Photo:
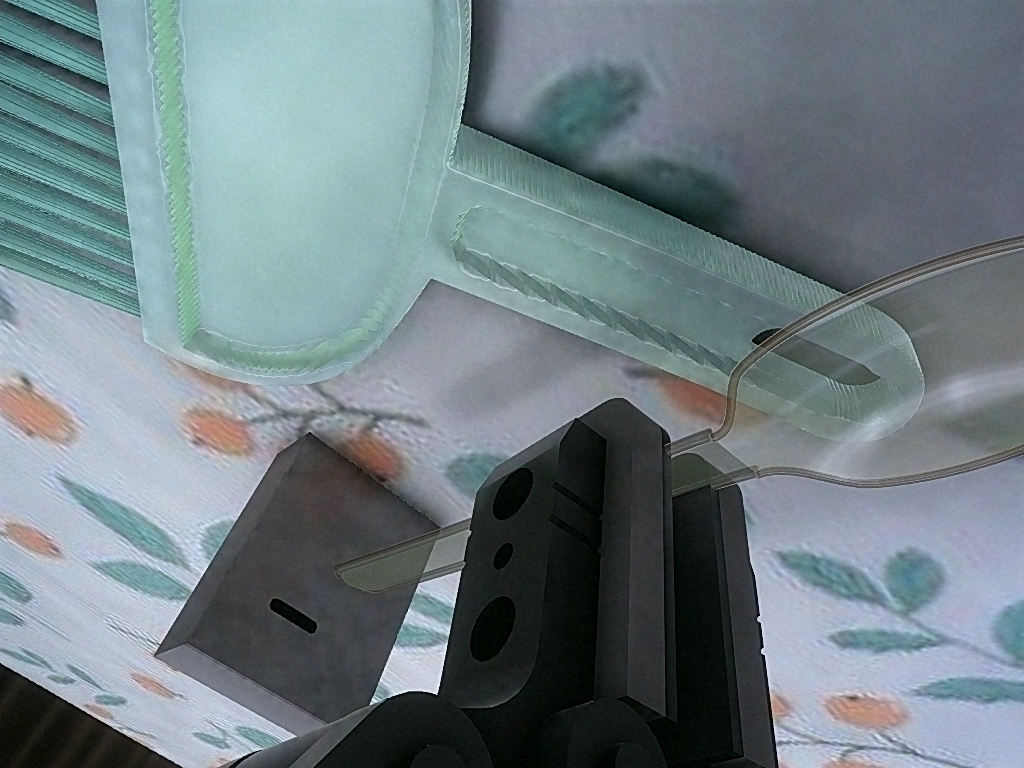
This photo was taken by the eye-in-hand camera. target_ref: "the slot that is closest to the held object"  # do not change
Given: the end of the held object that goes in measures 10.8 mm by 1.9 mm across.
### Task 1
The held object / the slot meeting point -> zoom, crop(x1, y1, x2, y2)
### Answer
crop(210, 390, 520, 700)
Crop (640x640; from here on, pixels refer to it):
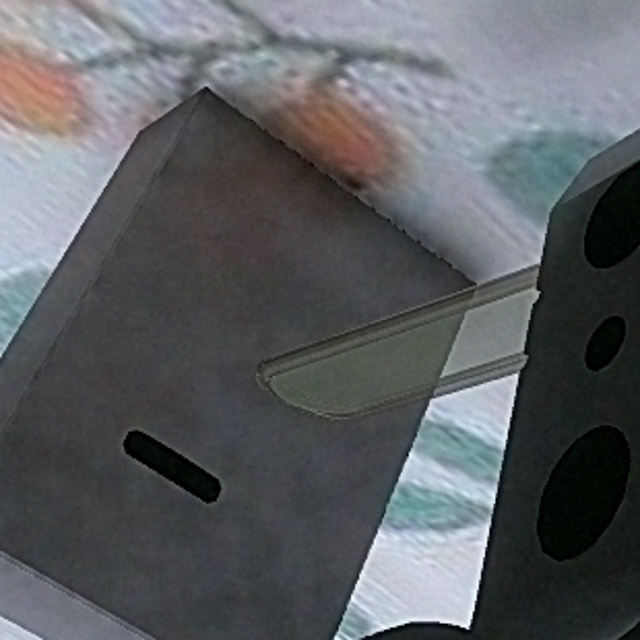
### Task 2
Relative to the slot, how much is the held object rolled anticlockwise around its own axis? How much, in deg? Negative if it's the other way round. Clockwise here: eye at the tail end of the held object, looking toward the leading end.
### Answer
+6
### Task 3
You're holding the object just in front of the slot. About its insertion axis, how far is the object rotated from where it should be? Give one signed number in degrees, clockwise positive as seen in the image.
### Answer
-6°
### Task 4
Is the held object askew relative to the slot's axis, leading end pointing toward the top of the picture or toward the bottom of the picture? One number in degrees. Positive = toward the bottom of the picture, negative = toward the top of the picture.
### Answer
-1
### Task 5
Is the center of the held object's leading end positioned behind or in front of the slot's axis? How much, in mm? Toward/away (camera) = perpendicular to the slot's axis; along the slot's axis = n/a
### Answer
In front, 1 mm
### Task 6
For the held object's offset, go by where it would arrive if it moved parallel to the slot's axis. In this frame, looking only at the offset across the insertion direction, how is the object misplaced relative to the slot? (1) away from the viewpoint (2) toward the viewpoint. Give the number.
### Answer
2
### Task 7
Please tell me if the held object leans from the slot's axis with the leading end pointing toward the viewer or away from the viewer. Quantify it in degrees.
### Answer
0°
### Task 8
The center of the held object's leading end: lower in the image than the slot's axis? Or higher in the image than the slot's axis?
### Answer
Higher
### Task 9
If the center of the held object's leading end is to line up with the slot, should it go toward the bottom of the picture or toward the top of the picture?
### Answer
Down
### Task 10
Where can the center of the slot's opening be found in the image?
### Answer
(173, 466)
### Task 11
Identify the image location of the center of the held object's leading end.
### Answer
(286, 399)
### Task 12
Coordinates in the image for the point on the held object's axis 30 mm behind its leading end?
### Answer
(481, 329)
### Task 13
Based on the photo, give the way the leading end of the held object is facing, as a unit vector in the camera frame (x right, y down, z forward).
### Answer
[-0.65, 0.35, 0.68]
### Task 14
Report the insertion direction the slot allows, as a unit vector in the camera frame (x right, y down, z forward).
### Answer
[-0.65, 0.37, 0.67]
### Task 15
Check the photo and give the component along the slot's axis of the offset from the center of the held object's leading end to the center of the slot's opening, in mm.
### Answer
26 mm
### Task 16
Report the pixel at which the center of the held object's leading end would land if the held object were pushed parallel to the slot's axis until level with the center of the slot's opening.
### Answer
(153, 450)
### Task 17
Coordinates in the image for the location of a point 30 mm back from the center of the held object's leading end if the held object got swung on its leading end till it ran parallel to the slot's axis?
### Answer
(480, 323)
